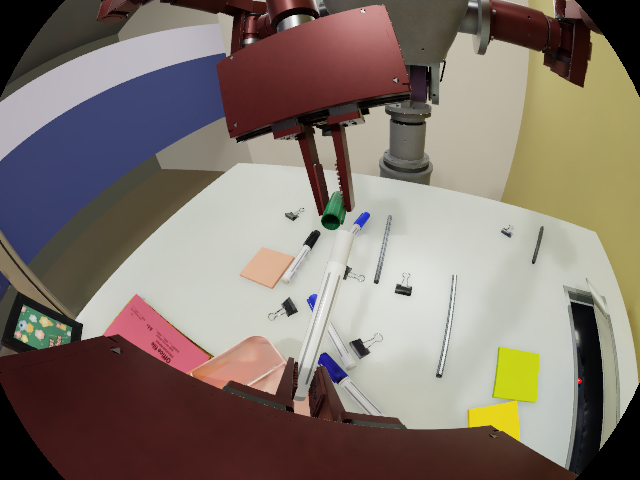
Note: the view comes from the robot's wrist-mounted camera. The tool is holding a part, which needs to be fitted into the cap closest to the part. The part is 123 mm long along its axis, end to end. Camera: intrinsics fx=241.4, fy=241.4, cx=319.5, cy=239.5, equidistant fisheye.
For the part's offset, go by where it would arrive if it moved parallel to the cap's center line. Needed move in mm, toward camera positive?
-6 mm
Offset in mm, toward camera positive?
6 mm
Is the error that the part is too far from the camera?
No
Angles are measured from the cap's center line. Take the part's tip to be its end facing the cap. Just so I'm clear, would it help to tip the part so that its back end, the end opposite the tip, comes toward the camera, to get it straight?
Yes
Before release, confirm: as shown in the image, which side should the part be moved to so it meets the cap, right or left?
Left
